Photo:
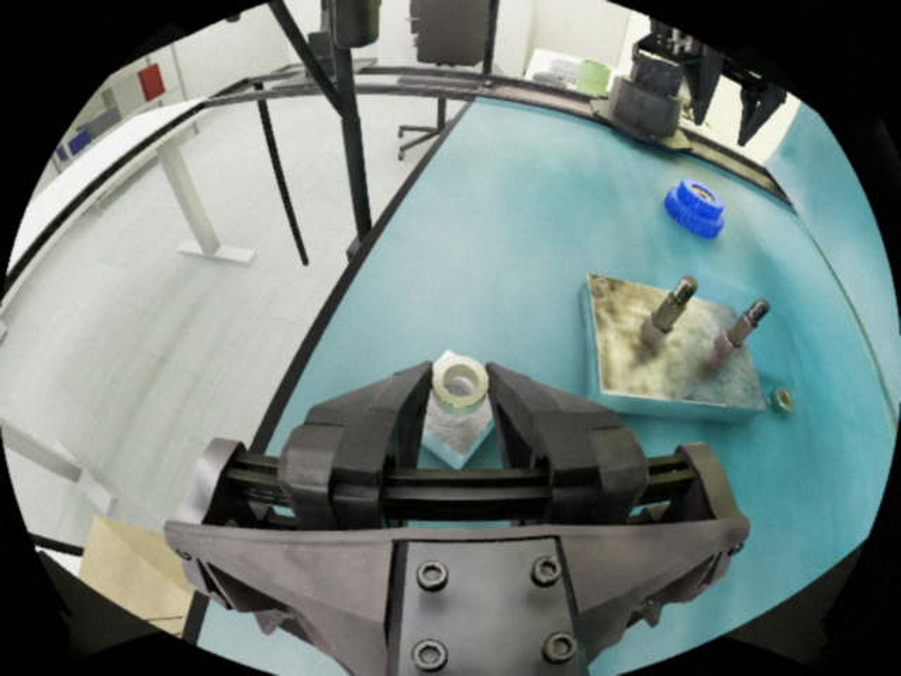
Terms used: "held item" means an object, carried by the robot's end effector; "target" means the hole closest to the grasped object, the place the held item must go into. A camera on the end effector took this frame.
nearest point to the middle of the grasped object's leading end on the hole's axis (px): (451, 383)
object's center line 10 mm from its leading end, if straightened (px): (460, 381)
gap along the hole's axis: 19 mm
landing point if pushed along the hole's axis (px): (456, 408)
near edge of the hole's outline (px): (445, 425)
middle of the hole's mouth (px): (449, 400)
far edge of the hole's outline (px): (452, 377)
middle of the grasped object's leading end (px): (459, 391)
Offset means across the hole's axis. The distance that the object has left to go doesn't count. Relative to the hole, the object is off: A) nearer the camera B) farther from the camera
A
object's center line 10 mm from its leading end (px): (460, 382)
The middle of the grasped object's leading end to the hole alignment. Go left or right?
left
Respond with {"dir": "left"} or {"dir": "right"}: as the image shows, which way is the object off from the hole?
{"dir": "right"}
